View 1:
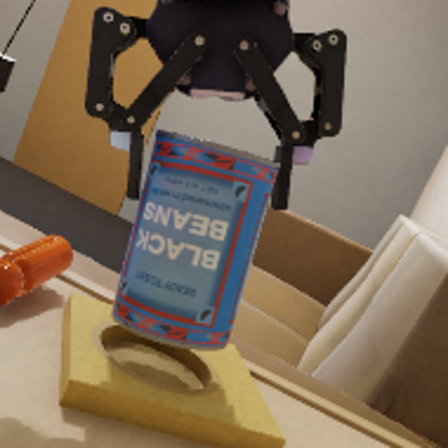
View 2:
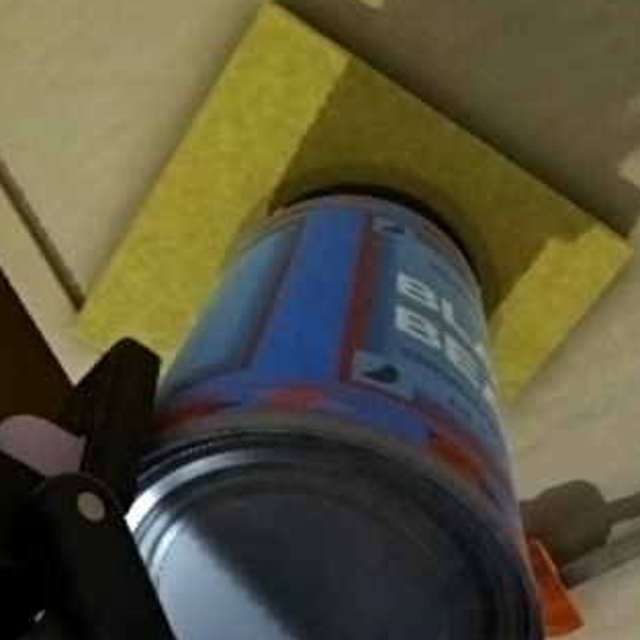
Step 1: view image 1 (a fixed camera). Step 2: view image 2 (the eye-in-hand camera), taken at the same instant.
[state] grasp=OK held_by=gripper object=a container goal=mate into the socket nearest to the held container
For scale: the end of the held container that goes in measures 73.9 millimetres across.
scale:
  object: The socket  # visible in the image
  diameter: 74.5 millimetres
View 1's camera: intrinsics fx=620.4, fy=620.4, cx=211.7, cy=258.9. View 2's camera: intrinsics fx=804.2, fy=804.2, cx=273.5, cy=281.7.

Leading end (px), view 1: (169, 328)
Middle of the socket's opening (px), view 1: (156, 355)
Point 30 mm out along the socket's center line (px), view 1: (175, 313)
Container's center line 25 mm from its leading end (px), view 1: (180, 289)
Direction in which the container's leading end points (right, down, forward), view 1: [-0.26, 0.96, 0.13]
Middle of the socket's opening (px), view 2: (355, 304)
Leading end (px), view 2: (347, 320)
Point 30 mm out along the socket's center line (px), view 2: (344, 331)
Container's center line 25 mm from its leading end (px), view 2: (340, 362)
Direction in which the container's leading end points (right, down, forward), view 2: [0.16, -0.38, 0.91]
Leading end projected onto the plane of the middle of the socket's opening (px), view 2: (354, 303)
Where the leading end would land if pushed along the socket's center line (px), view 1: (157, 355)

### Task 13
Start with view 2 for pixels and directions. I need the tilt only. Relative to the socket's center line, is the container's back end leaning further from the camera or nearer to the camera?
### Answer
Further

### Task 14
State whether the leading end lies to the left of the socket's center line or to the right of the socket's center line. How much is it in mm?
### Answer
0 mm

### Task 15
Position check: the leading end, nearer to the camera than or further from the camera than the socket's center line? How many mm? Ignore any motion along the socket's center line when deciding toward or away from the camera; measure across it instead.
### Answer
0 mm

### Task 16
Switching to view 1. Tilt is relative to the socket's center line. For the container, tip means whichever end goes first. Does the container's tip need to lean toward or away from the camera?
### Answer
It needs to lean away from the camera.
